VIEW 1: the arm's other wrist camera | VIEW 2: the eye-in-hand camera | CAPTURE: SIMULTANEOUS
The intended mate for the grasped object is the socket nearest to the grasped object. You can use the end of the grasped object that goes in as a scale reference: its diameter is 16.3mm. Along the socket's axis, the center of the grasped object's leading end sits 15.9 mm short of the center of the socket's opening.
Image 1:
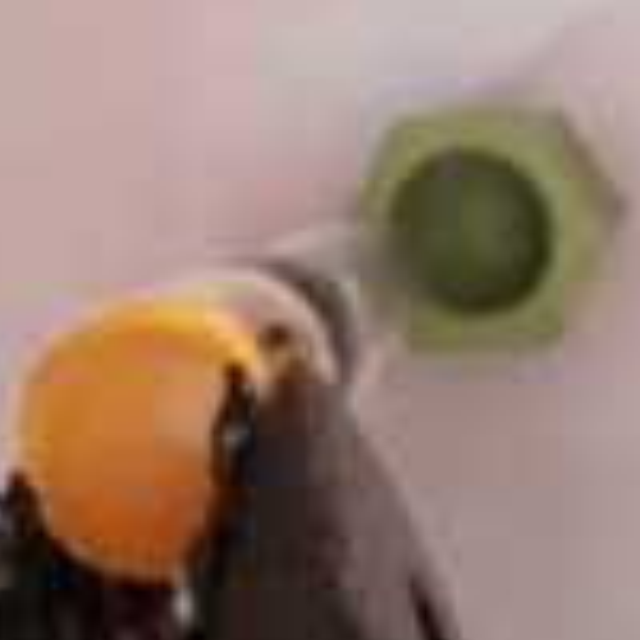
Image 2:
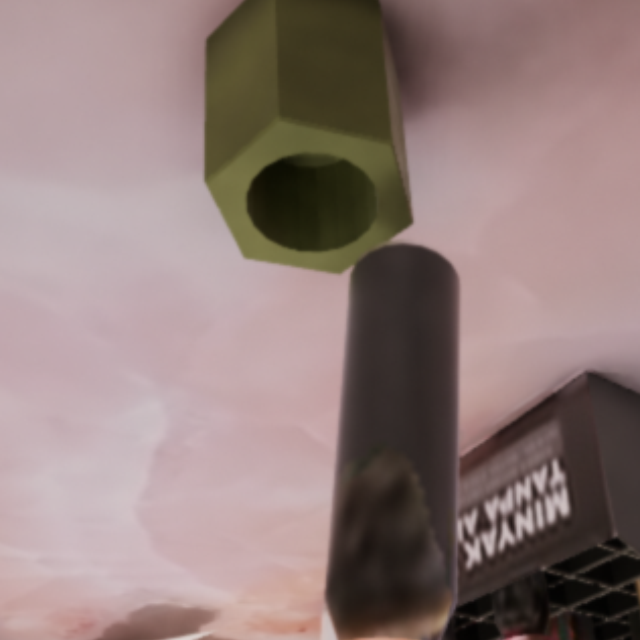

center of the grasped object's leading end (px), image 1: [343, 295]
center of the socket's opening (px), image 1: [468, 232]
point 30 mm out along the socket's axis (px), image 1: [415, 254]
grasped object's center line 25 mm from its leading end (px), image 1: [307, 321]
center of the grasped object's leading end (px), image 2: [405, 278]
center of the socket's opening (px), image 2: [312, 205]
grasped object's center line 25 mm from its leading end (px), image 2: [398, 421]
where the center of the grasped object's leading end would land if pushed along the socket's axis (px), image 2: [397, 195]
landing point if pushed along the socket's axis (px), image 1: [377, 280]

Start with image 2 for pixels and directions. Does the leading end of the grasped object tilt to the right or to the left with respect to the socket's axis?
right

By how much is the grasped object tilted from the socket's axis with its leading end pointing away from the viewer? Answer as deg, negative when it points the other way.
+2

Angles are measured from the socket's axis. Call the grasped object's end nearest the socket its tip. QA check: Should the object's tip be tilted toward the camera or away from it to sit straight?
The tip should be tilted 2° toward the camera.

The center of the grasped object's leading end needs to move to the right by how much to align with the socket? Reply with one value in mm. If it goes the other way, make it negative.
-13

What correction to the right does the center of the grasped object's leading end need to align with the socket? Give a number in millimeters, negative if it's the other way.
-13

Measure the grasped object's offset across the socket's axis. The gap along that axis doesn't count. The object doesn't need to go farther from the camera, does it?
Yes, it does.

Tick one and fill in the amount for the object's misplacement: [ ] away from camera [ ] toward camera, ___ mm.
Toward camera, 1 mm
